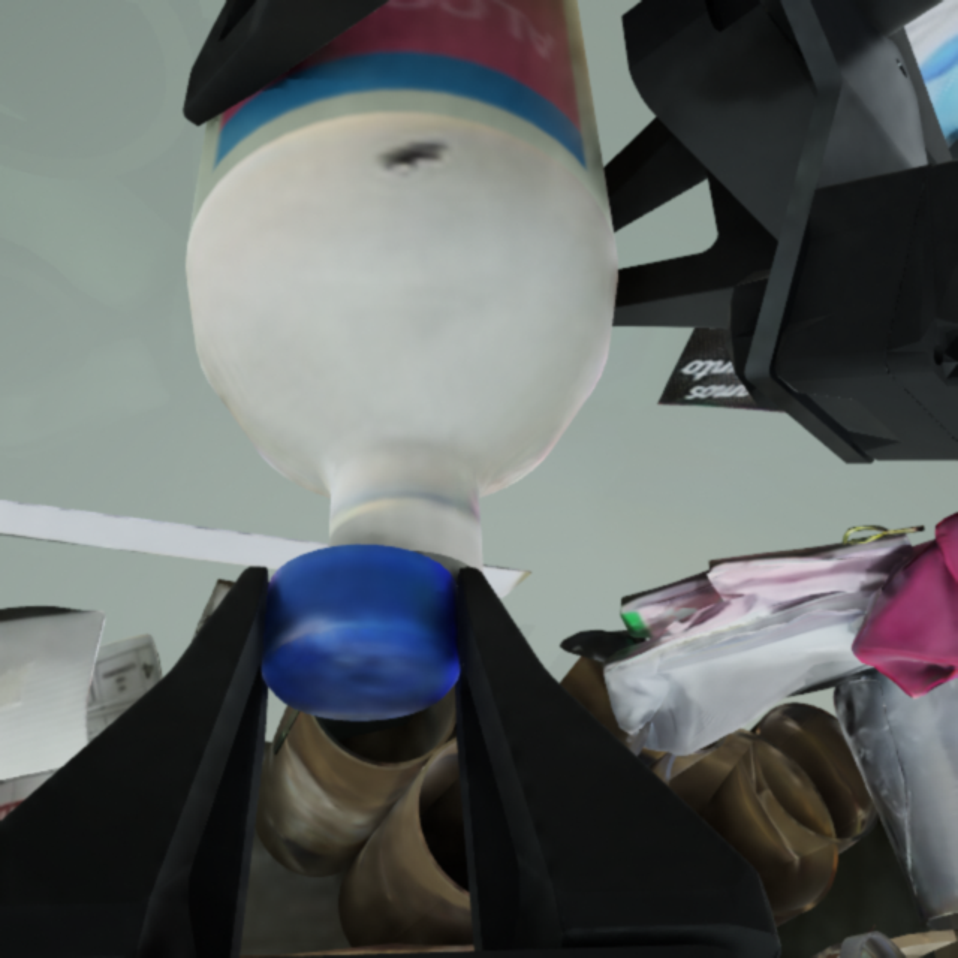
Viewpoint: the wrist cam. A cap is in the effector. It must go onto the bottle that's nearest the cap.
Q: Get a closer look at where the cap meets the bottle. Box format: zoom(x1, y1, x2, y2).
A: zoom(190, 380, 580, 770)
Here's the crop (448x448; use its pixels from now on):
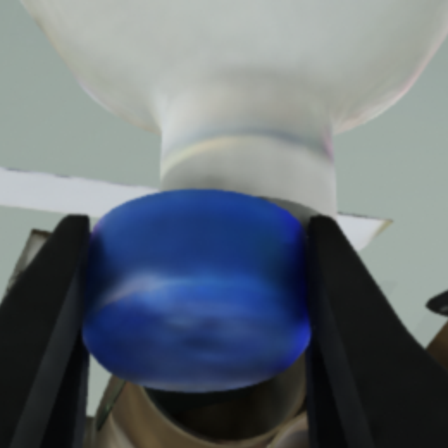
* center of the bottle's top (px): (248, 242)
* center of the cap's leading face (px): (199, 244)
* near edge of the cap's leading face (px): (198, 188)
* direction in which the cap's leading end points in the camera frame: [-0.04, -0.82, 0.57]
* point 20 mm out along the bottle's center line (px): (249, 383)
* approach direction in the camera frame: [-0.04, -0.82, 0.57]
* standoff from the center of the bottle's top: 2 mm
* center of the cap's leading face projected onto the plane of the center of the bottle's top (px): (199, 231)
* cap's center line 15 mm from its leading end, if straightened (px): (197, 351)

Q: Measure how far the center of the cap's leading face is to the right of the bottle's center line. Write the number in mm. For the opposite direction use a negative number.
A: -6

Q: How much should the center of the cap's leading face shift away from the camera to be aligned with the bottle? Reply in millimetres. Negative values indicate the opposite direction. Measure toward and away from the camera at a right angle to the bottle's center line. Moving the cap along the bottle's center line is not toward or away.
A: 3
